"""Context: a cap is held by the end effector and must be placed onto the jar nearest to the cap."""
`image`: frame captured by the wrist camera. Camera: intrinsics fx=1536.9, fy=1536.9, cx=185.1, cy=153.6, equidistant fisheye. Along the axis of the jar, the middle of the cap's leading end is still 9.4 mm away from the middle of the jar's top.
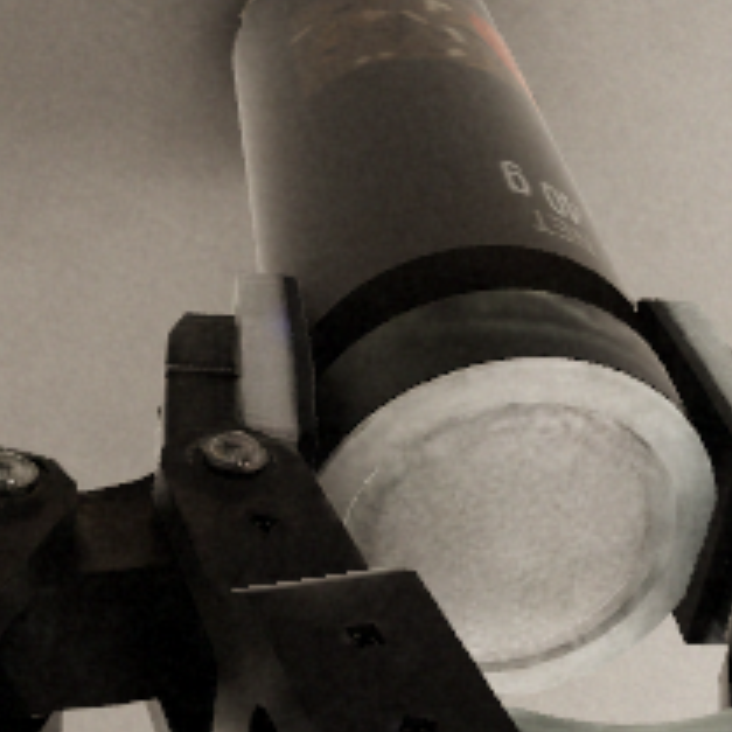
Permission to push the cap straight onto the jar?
No. Tilt the cap's rear end 4° further from the camera, pivoting on its leading end. Then slide it straight on.
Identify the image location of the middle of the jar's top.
(470, 409)
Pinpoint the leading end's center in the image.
(485, 466)
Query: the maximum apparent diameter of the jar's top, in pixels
382 px
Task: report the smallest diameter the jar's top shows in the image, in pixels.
294 px
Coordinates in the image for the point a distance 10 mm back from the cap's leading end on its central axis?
(503, 528)
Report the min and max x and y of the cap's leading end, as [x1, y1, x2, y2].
[281, 289, 678, 617]
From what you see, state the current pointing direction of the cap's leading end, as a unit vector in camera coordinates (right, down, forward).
[-0.01, -0.41, 0.91]
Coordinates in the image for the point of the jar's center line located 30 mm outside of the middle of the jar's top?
(526, 612)
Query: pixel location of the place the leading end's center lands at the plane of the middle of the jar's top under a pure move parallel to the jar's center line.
(468, 409)
